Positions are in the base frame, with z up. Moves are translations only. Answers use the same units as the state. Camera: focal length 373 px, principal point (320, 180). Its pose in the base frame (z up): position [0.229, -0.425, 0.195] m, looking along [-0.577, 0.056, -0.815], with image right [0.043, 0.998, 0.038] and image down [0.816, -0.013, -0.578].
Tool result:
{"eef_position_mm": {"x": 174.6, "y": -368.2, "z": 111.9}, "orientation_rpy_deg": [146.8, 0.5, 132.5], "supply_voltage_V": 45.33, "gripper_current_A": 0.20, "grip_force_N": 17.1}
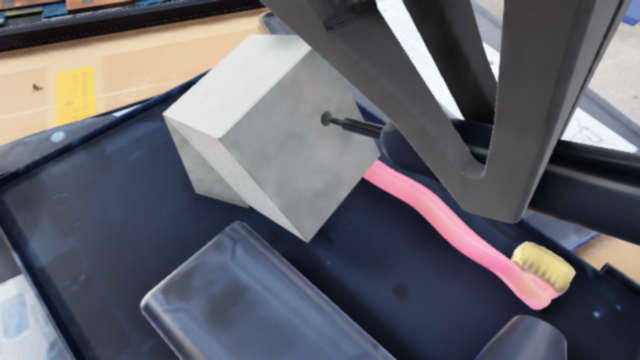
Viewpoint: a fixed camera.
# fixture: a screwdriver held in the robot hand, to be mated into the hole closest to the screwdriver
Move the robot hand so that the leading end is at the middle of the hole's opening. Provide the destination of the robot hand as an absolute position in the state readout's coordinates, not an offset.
{"x": 173.8, "y": -368.8, "z": 111.5}
